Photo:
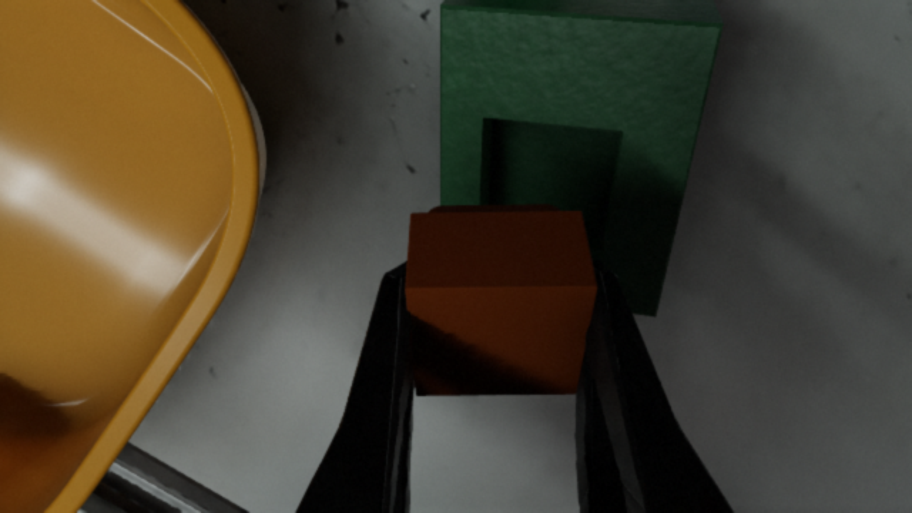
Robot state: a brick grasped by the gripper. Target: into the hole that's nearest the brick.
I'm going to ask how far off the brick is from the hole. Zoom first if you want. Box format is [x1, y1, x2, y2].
[320, 10, 720, 410]
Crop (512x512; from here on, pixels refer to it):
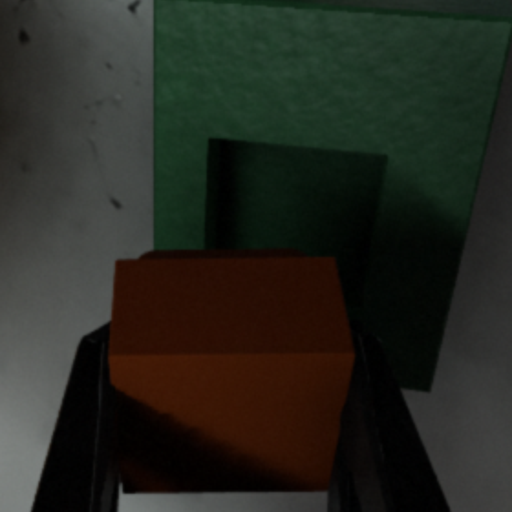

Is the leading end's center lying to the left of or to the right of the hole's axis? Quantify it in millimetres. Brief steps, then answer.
Leading end at [220, 310], hole at [288, 226]
Gap along the axis ≈ 38.5 mm
Pushed straight in, it lands at [255, 208]
Its miss has a component of 36.9 px to the left
Scale that way ≈ 5.05 px/mm
Offset = 36.9 / 5.05 = 7.3 mm
Answer: 7.3 mm left

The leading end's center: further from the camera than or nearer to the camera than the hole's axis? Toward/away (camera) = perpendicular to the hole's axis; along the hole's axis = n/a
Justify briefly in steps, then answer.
Leading end at [220, 310], hole at [288, 226]
Gap along the axis ≈ 38.5 mm
Pushed straight in, it lands at [255, 208]
Its miss has a component of 8.3 px nearer to the camera
Scale that way ≈ 4.52 px/mm
Offset = 8.3 / 4.52 = 1.8 mm
Answer: nearer

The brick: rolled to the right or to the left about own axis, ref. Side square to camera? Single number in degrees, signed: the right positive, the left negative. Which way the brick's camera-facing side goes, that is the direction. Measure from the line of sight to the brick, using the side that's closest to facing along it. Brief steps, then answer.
Across its leading end, its midline runs from [138, 311] to [303, 309]
Square to the camera, that would run from [138, 315] to [303, 305]
So it's rolled about 4° to the right
Answer: 4

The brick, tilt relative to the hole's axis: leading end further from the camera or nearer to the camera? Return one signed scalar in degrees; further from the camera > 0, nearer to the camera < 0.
-9

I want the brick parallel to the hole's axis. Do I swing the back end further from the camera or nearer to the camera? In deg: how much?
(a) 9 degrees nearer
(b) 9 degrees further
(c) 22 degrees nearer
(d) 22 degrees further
a
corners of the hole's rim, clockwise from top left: [208, 137], [388, 154], [363, 308], [202, 287]
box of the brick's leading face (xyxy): [134, 246, 311, 366]
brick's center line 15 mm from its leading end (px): [225, 381]
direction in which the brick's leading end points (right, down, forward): [0.00, -0.71, 0.71]
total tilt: 18 degrees
